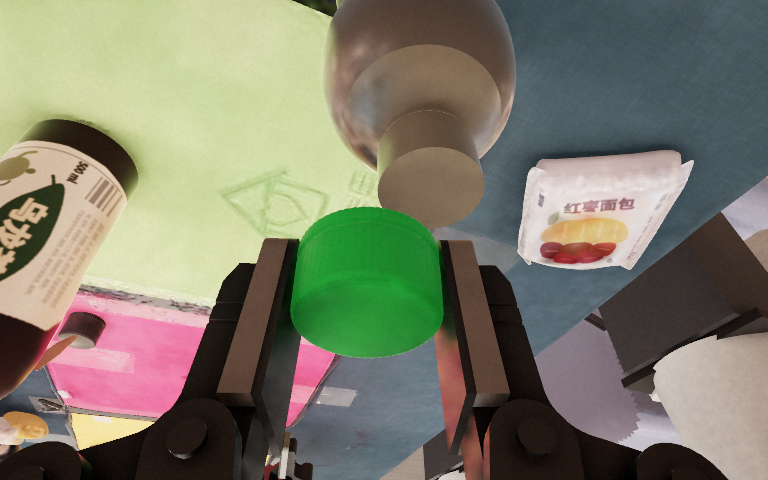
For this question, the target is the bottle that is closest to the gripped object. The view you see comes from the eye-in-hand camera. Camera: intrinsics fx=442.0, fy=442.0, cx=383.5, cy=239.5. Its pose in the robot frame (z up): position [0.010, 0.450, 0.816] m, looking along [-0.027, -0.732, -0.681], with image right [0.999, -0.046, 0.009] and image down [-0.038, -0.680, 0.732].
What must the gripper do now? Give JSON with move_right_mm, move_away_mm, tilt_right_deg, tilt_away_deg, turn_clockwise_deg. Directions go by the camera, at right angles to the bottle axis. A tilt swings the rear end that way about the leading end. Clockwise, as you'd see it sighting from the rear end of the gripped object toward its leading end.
{"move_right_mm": 14.9, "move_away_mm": -2.8, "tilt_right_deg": 0, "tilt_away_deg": 0, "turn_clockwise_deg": 0}
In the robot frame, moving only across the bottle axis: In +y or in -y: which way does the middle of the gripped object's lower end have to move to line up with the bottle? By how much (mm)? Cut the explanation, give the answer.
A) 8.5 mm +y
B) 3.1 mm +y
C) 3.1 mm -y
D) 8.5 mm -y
B
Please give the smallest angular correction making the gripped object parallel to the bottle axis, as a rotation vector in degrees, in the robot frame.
[0, 0, 0]
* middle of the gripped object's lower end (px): (368, 255)
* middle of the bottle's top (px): (430, 191)
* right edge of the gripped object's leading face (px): (438, 252)
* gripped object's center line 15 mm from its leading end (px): (367, 313)
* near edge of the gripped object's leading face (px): (361, 204)
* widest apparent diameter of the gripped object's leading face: 140 px
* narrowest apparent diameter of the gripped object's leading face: 91 px
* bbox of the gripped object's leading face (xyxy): [298, 204, 438, 296]
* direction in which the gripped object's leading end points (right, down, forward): [0.00, -0.73, 0.68]
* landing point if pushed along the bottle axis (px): (369, 203)
